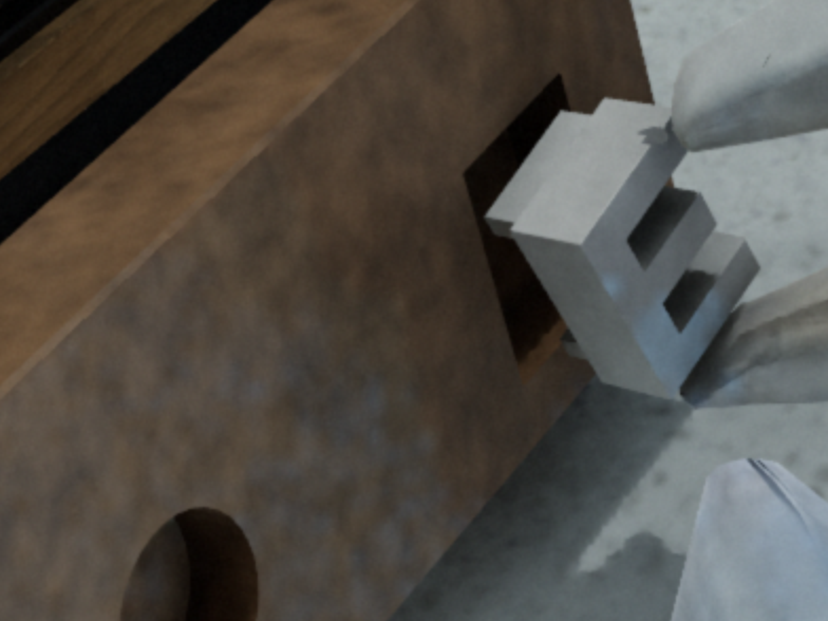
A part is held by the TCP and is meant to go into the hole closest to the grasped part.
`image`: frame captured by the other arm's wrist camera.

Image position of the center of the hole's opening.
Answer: (541, 230)
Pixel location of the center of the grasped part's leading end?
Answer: (564, 235)
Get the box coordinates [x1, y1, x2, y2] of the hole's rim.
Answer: [462, 71, 614, 386]
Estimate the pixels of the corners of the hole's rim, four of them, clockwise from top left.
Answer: (560, 71), (614, 282), (523, 386), (462, 172)
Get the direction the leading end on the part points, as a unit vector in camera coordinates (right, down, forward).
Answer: [-0.61, -0.23, 0.76]
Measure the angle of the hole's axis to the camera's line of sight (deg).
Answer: 58.3°
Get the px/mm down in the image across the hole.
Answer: 7.9
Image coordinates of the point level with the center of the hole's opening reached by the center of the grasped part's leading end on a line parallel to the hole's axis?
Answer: (539, 233)
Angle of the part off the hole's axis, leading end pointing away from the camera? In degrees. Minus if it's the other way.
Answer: 6.9
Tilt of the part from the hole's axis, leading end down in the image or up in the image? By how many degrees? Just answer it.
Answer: up, 5.6°
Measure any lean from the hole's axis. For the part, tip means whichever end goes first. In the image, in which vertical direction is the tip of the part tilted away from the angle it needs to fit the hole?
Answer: Up
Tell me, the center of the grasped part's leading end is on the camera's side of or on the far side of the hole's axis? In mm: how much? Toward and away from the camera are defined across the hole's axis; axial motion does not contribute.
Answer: camera's side, 0.5 mm
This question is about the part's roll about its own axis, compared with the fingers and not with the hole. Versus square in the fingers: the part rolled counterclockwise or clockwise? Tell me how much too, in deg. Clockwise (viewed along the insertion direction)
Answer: counterclockwise, 9.0°
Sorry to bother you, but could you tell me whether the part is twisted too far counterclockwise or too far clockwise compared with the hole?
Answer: Counterclockwise
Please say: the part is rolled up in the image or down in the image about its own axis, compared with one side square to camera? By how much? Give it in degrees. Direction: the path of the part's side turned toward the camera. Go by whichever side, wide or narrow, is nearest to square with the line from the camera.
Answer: up, 33.8°
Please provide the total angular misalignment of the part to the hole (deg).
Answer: 8.9°
